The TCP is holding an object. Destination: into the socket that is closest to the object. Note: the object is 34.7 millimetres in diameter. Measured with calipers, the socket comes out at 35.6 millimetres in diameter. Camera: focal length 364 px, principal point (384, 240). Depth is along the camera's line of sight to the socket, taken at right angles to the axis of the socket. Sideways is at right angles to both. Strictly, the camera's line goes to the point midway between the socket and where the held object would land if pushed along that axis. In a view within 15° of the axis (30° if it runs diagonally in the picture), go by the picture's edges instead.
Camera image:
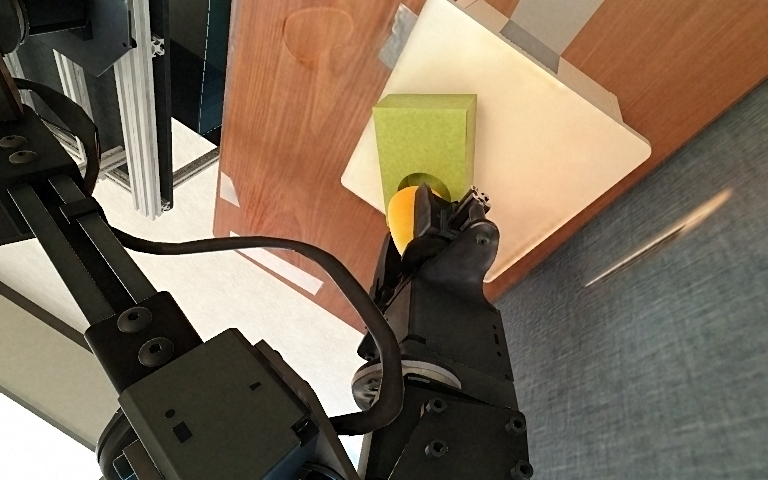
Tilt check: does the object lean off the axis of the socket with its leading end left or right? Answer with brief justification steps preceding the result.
Leading end at (416, 210)
10 mm back along its center line: (416, 219)
If it were straight, that would be at (411, 219)
The difference has a component of 4.7 px right
At about 1.71 px/mm, that's 4.7 / 1.71 = 2.7 mm
Its back end leans asin(2.7 / 10) = 16° that way, so its leading end points left
Final answer: left
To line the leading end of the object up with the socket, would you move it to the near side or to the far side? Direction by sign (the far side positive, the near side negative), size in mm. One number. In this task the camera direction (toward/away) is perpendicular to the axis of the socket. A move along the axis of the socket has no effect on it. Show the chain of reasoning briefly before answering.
Leading end at (416, 210), socket at (423, 197)
Gap along the axis ≈ 15.2 mm
Pushed straight in, it lands at (424, 197)
Its miss has a component of 0.7 px to the near side
Scale that way ≈ 1.29 px/mm
Offset = 0.7 / 1.29 = 0.5 mm
Final answer: 0.5
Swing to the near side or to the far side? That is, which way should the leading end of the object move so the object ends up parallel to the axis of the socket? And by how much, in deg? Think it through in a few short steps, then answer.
Leading end at (416, 210)
10 mm back along its center line: (416, 219)
If it were straight, that would be at (411, 219)
The difference has a component of 1.8 px to the near side
At about 1.32 px/mm, that's 1.8 / 1.32 = 1.4 mm
Its back end leans asin(1.4 / 10) = 8° that way, so its leading end points to the far side
Final answer: near side, 8°
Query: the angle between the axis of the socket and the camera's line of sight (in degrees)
36°
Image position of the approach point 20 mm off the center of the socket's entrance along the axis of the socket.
(413, 214)
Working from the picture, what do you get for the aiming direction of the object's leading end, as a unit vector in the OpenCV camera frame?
[0.08, -0.62, 0.78]
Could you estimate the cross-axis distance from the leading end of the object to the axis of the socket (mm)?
0.6 mm
